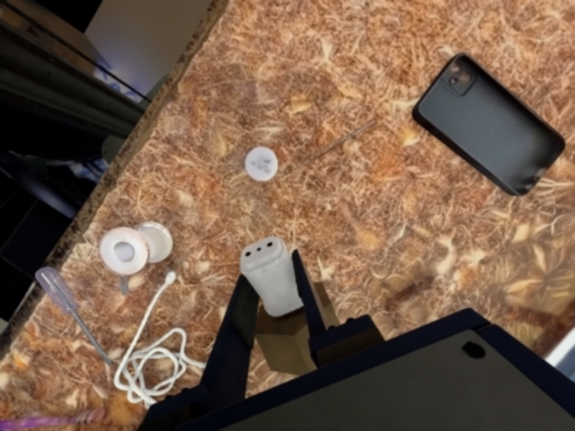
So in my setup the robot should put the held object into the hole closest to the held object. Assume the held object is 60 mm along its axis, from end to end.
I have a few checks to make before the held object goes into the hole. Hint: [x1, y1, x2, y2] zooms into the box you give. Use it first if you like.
[210, 190, 370, 350]
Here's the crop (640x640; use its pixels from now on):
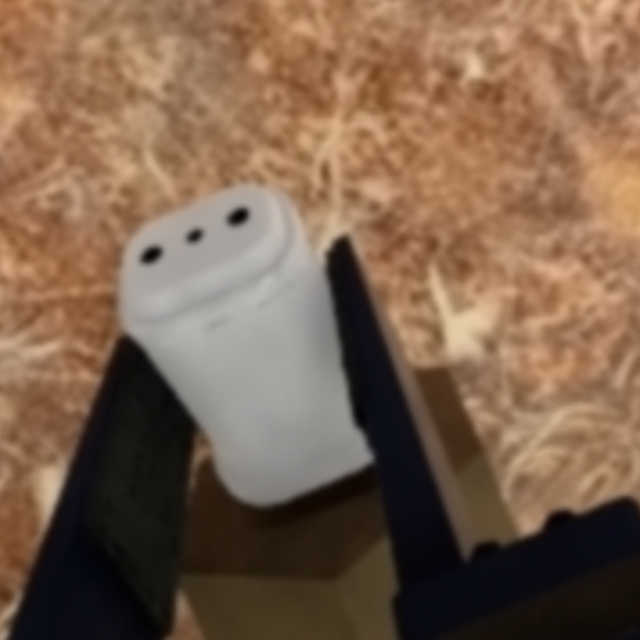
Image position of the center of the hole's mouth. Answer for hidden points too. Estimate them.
(324, 456)
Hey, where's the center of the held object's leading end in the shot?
(308, 419)
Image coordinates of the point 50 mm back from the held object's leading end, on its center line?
(216, 270)
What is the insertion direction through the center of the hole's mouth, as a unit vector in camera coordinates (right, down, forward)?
[0.37, 0.92, 0.10]
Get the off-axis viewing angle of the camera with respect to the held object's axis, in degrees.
40°
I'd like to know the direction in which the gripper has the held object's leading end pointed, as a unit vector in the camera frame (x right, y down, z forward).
[0.36, 0.79, 0.50]
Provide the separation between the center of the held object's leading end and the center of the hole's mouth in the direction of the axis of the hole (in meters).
0.010 m
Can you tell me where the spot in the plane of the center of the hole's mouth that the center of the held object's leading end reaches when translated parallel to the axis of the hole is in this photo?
(324, 457)
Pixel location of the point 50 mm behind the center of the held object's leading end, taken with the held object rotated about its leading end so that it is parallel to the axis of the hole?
(224, 219)
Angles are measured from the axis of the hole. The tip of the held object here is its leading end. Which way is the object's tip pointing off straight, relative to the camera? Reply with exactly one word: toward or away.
away
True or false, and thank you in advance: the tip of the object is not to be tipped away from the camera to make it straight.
True
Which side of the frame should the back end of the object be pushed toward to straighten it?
Right
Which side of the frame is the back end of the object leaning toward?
Left
